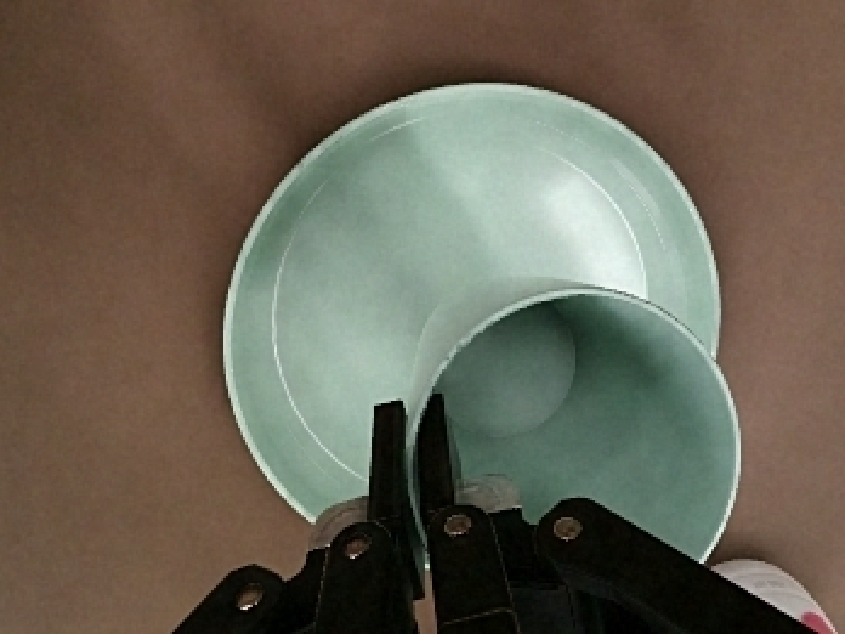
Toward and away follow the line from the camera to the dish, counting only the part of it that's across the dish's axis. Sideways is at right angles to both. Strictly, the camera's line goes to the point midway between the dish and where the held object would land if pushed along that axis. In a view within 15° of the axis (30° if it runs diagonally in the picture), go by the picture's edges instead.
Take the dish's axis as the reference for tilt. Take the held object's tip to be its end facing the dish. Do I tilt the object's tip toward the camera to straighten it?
Yes.
